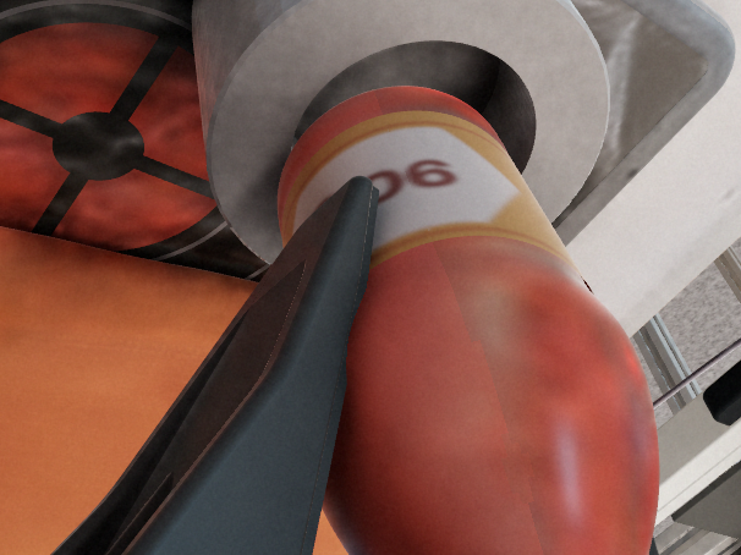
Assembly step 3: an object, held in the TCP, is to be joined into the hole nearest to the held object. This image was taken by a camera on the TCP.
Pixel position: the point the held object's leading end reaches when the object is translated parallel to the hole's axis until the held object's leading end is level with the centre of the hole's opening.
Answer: (389, 174)
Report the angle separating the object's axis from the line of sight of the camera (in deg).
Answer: 29
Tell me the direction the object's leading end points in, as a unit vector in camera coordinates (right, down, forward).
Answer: [-0.19, -0.47, 0.86]
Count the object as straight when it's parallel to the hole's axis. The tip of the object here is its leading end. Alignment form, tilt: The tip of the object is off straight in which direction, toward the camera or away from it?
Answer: The tip is off straight by 13° away from the camera.
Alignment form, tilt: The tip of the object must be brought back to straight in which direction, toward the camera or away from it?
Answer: The tip must be brought back 13° toward the camera.
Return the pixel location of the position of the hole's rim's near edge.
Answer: (383, 49)
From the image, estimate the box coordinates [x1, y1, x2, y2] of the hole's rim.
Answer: [290, 40, 536, 243]
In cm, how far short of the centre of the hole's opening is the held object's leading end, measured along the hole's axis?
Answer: 0.37 cm
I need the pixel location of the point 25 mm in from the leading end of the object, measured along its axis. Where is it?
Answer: (427, 282)
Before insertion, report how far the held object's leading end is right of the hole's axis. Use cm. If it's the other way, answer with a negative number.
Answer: -0.50
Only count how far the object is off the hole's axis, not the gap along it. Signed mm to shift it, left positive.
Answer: -5.0 mm
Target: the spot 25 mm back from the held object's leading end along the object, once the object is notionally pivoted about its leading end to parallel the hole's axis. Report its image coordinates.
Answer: (434, 314)
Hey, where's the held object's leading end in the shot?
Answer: (394, 190)
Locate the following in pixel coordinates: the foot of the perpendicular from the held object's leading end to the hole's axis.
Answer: (422, 165)
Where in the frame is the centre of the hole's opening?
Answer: (416, 150)
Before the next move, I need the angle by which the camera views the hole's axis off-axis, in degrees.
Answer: 40
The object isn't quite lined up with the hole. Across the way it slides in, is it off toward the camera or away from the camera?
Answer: away
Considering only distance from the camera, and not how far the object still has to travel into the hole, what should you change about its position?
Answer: Move it closer to the camera
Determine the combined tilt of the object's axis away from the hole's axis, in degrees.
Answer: 13
